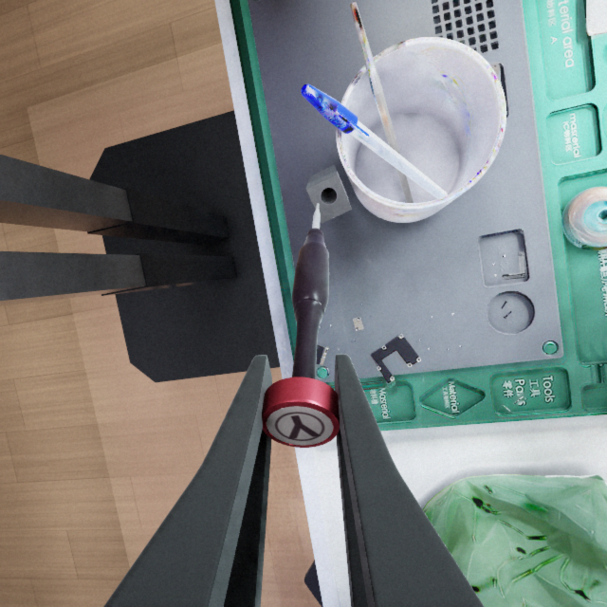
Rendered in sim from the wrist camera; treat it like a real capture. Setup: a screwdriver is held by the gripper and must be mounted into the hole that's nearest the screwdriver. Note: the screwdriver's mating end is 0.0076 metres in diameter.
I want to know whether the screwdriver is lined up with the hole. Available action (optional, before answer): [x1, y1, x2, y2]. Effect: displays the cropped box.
[270, 150, 370, 250]
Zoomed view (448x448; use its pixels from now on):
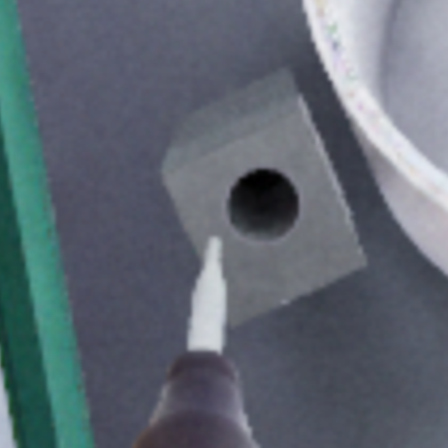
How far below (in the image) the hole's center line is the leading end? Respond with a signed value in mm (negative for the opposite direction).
2.6
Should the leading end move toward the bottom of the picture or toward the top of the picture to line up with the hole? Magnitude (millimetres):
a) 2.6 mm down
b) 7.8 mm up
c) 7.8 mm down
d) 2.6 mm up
d
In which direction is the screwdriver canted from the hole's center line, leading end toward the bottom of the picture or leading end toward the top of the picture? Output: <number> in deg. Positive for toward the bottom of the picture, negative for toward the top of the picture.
-13
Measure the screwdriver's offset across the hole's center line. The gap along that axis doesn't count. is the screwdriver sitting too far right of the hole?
no
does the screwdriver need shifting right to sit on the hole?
yes
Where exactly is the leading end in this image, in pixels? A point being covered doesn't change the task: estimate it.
(214, 238)
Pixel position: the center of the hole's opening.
(263, 206)
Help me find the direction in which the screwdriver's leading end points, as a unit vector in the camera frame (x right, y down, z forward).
[0.06, -0.61, 0.79]
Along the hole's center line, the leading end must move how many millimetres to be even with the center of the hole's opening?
Hard to tell from nearly end-on: about 2 to 23 mm. A look from the side would settle it.
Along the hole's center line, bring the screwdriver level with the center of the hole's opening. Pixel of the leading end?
(215, 228)
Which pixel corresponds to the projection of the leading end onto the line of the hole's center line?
(264, 216)
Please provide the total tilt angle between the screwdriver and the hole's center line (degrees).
13°
